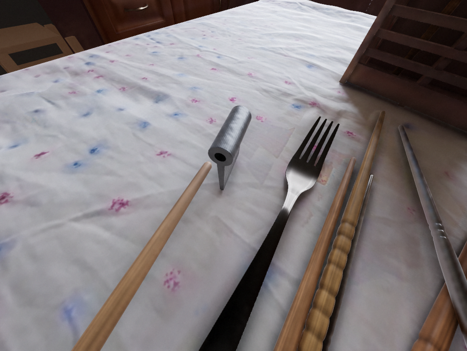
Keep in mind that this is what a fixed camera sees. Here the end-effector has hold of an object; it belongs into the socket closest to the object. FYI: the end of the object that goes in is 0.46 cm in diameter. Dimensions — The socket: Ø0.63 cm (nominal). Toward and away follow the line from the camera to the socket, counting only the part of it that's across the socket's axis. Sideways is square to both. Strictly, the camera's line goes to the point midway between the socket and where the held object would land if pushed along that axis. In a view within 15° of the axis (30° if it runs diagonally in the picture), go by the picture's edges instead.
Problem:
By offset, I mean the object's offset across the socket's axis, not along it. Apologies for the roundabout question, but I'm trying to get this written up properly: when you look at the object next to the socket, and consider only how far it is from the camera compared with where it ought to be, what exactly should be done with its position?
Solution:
Move it farther from the camera

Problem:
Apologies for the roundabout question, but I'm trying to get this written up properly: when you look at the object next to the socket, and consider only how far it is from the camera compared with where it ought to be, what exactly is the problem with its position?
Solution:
It's too close to the camera

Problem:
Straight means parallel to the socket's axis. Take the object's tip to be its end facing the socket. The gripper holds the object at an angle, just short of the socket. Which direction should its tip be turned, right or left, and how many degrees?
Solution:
Left, 4.4 degrees

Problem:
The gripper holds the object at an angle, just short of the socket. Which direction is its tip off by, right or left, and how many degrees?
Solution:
Right, 4.4 degrees

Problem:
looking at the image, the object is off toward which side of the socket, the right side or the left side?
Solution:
the left side

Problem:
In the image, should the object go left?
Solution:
No
